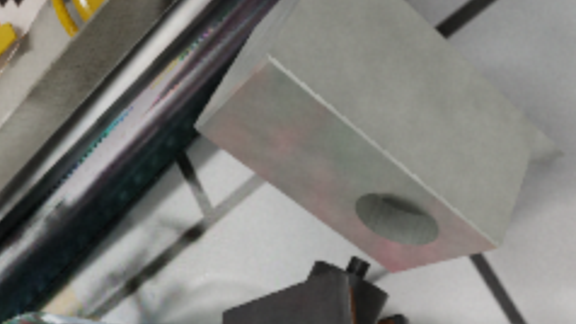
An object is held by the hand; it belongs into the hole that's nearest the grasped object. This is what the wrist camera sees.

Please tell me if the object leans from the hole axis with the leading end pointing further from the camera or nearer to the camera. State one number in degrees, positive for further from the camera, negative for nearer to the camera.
-17
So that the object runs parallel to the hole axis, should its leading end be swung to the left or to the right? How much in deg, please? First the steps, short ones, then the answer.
Leading end at (361, 260)
10 mm back along its center line: (338, 306)
If it were straight, that would be at (342, 304)
The difference has a component of 3.0 px to the left
At about 5.22 px/mm, that's 3.0 / 5.22 = 0.6 mm
Its back end leans asin(0.6 / 10) = 3° that way, so its leading end points to the right
=> 3° left
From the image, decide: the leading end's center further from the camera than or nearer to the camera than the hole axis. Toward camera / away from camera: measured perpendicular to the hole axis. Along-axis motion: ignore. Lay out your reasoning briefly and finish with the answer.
Leading end at (361, 260), hole at (396, 220)
Gap along the axis ≈ 10.1 mm
Pushed straight in, it lands at (378, 219)
Its miss has a component of 5.5 px further from the camera
Scale that way ≈ 2.49 px/mm
Offset = 5.5 / 2.49 = 2.2 mm
=> Further
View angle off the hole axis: 60°
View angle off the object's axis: 82°
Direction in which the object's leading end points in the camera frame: [0.45, -0.89, 0.12]
